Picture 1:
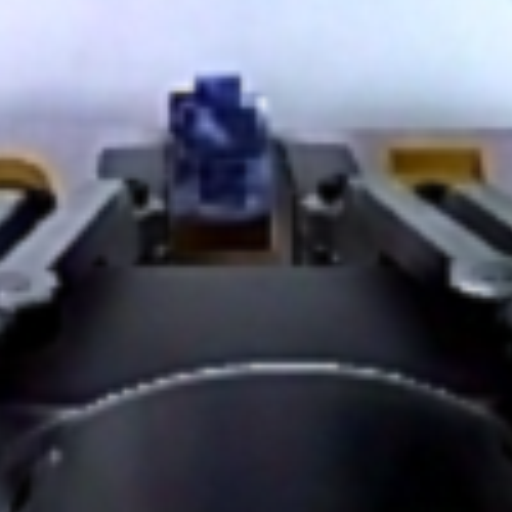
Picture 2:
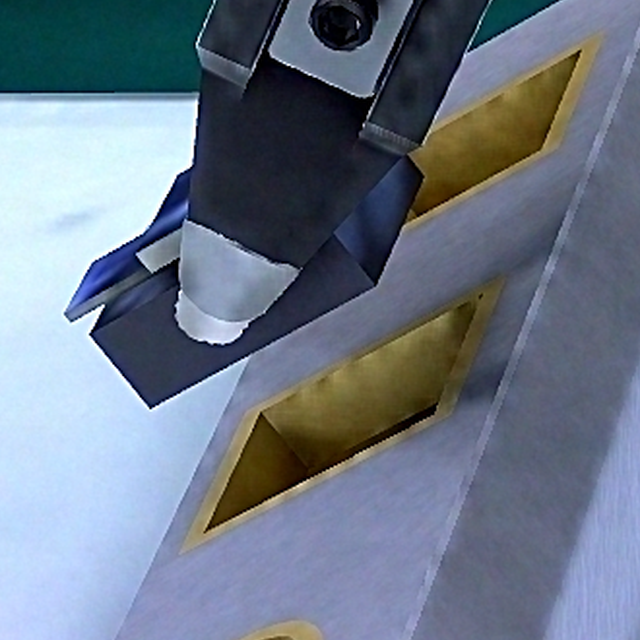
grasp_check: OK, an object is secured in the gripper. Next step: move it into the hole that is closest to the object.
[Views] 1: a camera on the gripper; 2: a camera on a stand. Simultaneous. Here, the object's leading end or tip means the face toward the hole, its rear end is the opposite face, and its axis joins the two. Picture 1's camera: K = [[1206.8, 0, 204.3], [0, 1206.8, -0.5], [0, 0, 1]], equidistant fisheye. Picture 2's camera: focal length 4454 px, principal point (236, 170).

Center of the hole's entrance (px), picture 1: (225, 197)
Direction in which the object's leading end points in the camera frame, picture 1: [-0.03, 0.75, 0.66]
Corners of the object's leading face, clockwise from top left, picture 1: (169, 123), (262, 123), (270, 224), (169, 224)

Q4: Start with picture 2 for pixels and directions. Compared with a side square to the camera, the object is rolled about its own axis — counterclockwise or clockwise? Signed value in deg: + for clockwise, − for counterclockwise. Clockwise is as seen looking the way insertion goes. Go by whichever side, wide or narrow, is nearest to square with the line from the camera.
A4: 31

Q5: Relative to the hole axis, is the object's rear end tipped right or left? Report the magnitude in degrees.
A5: 0 deg
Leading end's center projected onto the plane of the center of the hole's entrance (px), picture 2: (379, 404)
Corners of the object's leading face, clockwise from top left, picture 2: (206, 298), (424, 176), (376, 286), (150, 409)
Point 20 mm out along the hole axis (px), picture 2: (209, 249)
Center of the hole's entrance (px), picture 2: (343, 413)
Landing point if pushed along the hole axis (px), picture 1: (215, 215)
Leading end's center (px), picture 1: (218, 172)
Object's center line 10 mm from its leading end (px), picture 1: (220, 138)
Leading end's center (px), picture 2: (288, 292)

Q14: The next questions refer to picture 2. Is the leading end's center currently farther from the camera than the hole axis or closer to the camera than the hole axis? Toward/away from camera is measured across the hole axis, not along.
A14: Closer

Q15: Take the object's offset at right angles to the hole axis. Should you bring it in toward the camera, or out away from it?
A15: Out away from it

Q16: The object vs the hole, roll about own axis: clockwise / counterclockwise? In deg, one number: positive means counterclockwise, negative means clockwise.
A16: 1

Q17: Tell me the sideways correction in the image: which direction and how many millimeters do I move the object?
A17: Left, 3 mm

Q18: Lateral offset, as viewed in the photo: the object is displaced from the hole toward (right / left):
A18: Right
